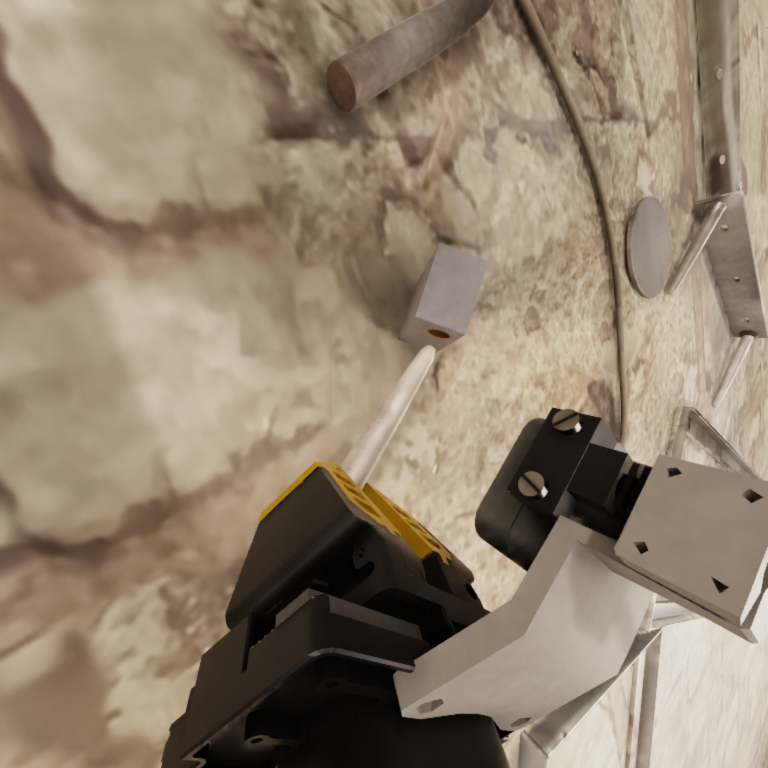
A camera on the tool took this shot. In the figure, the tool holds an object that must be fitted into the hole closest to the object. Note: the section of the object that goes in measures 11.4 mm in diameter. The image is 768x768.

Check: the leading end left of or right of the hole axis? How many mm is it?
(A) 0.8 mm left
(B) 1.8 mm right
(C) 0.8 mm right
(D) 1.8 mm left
D

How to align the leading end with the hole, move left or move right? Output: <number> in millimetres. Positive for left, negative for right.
-1.8

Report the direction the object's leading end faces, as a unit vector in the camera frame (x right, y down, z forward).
[0.53, -0.82, 0.23]

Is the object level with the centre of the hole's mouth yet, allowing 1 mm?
No

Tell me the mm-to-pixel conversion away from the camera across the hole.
0.5

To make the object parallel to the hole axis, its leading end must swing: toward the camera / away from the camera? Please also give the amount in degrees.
Toward, 9°

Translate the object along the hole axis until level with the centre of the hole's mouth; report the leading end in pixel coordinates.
(435, 334)

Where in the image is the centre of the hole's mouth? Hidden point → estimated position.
(439, 334)

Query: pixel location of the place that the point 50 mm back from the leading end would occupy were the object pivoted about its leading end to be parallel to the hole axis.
(404, 431)

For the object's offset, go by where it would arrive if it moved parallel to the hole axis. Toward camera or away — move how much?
3.2 mm toward the camera.

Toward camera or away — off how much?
3.2 mm away from the camera.

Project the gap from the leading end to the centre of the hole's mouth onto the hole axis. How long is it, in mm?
7.9 mm

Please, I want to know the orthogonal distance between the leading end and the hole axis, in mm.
3.6 mm
